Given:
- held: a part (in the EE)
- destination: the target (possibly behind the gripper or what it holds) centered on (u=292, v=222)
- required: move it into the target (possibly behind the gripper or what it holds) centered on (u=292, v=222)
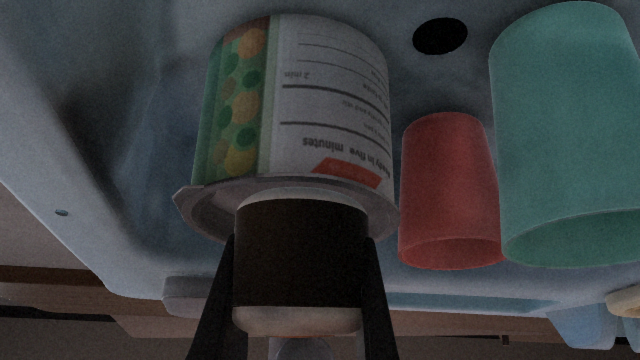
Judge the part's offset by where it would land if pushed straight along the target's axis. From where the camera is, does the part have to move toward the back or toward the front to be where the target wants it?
back
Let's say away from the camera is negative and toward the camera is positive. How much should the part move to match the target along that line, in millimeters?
-29 mm
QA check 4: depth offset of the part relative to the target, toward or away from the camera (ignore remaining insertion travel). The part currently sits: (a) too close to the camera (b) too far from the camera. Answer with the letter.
a
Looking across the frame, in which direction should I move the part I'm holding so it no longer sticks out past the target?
To the left.
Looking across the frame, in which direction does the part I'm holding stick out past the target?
To the right.
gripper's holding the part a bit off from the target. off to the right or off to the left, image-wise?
to the right
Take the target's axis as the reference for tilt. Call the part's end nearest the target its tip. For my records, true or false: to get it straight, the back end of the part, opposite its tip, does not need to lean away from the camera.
True
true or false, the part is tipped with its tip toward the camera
true
